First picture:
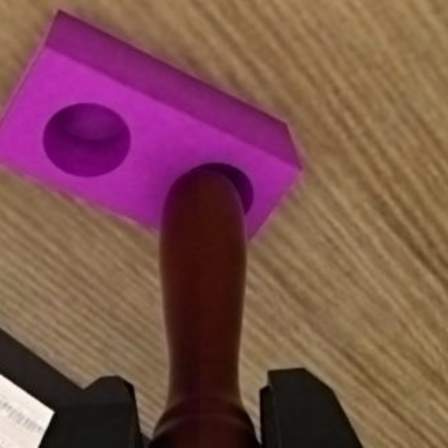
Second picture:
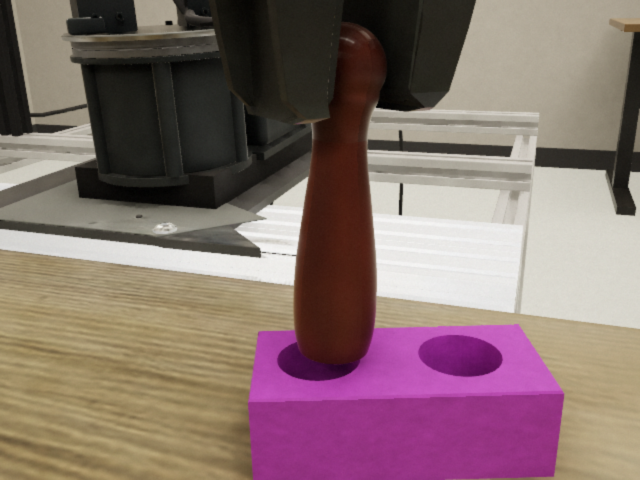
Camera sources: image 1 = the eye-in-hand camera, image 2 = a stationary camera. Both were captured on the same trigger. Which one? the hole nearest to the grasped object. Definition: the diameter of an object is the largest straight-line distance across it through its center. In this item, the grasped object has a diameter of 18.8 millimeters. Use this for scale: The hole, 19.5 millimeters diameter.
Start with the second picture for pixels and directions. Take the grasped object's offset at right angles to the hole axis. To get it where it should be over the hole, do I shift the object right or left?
left
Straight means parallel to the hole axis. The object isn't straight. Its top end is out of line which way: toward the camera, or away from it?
away
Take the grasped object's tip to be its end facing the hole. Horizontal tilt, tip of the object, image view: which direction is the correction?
Right
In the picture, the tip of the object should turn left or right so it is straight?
right
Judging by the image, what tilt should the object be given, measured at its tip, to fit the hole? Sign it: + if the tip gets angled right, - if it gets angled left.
2°
